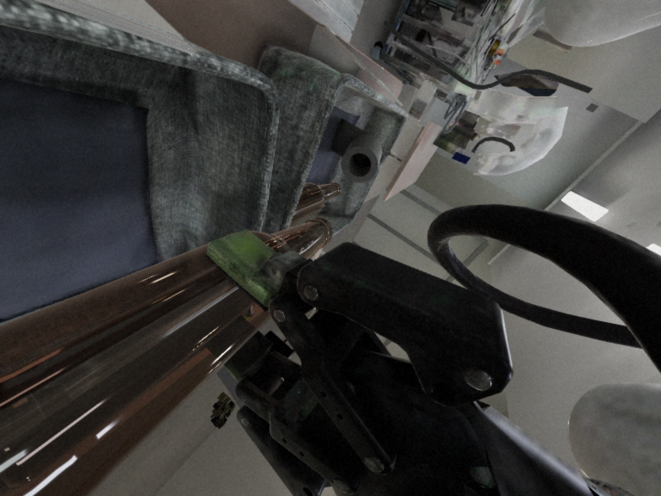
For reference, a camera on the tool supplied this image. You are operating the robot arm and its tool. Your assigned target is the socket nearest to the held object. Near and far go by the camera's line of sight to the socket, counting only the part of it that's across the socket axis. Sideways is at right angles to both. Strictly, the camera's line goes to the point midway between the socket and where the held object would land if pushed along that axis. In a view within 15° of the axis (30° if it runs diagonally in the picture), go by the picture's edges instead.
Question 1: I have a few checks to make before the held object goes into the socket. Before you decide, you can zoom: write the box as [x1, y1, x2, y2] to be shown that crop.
[230, 140, 430, 340]
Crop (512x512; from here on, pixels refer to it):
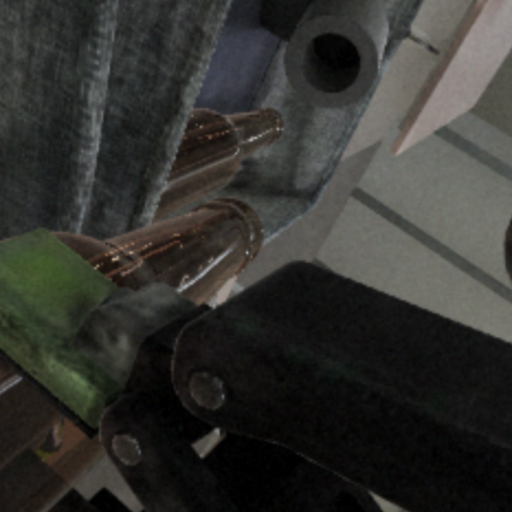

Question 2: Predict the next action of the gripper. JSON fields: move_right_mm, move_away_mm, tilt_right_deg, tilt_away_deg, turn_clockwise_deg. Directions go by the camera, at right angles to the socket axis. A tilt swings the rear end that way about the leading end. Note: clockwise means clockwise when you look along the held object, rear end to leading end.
{"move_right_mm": 8.6, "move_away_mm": -6.1, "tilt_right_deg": 15, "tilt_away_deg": 12, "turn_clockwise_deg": 0}
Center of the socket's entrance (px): (330, 64)
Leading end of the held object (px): (232, 230)
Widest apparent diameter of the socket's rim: 60 px
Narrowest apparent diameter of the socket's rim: 59 px
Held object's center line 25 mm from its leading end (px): (199, 252)
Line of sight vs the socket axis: 22.1°
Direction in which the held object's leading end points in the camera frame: [0.40, -0.35, 0.85]

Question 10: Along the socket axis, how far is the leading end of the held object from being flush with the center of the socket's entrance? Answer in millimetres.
Can't tell exactly at this size: roughly 148 to 185 mm. A closer look would help.
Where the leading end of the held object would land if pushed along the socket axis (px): (311, 67)
